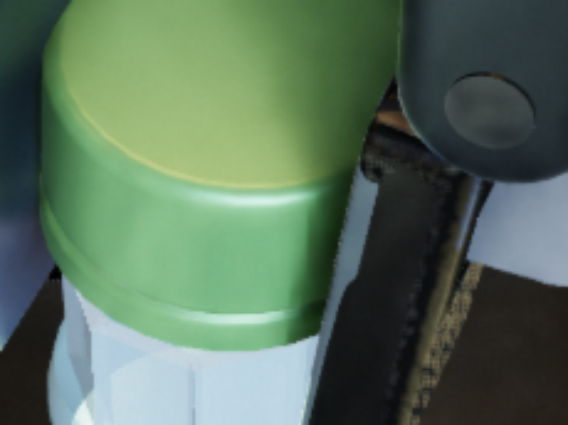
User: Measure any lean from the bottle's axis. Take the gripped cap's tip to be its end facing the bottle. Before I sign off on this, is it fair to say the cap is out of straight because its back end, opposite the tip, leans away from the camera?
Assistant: No
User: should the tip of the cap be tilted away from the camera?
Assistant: no
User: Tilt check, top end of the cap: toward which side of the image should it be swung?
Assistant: Left
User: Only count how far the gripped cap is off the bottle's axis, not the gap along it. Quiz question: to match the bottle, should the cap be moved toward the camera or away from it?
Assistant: Toward it
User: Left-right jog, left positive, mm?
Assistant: 1 mm
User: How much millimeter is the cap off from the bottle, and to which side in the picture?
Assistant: 1 mm to the right
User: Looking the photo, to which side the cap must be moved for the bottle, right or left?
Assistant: Left
